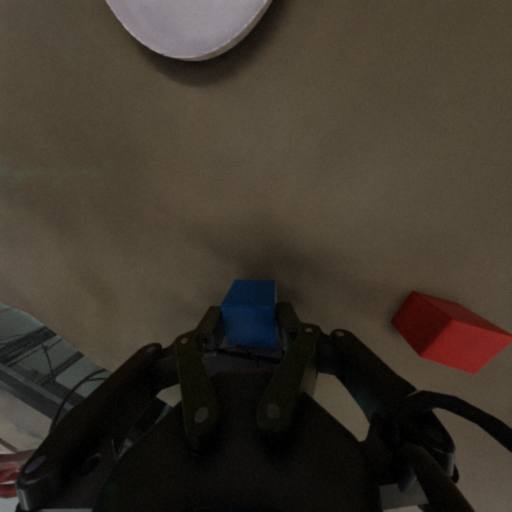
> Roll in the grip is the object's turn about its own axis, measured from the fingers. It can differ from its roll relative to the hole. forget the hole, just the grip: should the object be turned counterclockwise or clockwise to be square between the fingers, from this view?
counterclockwise
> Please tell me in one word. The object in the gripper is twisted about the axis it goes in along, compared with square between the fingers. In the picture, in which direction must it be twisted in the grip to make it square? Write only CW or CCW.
CCW
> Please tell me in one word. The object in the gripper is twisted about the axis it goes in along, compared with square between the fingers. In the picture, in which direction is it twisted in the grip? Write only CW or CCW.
CW
